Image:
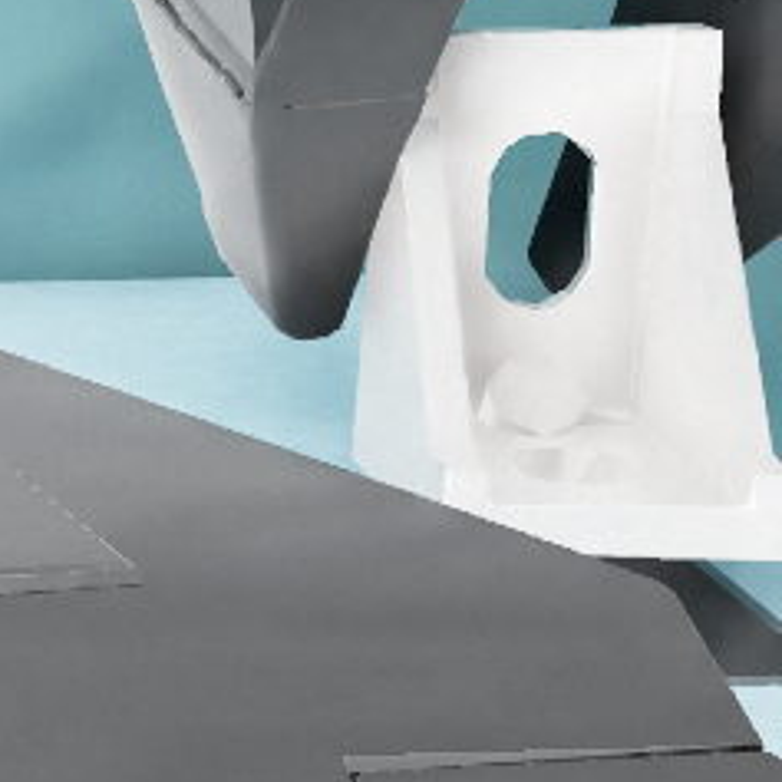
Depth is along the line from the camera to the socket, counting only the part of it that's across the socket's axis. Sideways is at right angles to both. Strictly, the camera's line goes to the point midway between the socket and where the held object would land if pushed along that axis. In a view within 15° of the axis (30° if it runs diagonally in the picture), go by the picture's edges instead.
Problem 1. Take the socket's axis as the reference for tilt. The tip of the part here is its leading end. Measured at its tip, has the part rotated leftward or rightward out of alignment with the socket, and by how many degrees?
Rightward, 3.8°

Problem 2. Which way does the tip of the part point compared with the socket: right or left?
Right

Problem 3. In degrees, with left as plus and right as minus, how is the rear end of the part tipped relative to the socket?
+3.8°

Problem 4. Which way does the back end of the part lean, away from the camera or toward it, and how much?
Away from the camera, 6.6 degrees.

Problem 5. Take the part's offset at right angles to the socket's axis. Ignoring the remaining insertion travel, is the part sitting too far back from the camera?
No.

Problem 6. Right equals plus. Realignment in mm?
-1.1 mm

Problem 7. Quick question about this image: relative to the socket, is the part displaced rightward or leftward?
It's displaced rightward.

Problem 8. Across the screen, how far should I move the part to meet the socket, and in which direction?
1.1 mm to the left
